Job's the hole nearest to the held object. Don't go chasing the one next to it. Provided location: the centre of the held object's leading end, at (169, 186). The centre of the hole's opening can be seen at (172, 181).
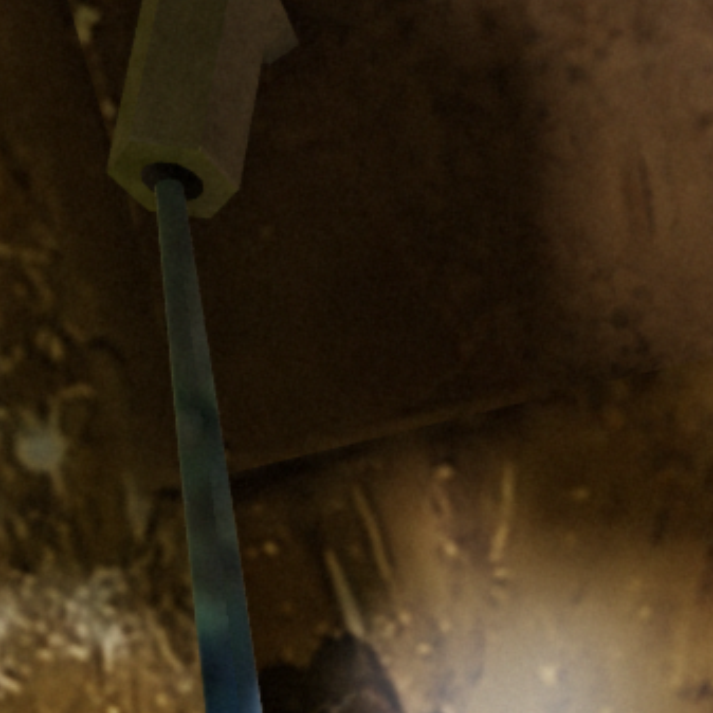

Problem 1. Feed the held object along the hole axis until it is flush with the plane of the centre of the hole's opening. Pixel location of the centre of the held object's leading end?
(171, 172)
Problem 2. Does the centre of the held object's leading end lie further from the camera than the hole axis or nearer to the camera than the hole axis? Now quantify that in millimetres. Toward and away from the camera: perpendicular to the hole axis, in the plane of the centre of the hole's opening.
nearer, 2.1 mm
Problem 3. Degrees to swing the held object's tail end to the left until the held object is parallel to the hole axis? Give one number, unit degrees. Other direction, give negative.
16
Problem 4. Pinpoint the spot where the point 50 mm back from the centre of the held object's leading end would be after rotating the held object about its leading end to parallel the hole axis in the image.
(93, 572)
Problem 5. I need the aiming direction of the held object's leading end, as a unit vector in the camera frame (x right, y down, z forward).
[-0.14, -0.98, 0.16]
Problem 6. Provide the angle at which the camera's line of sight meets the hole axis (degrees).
58 degrees
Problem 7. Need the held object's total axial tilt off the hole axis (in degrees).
16 degrees
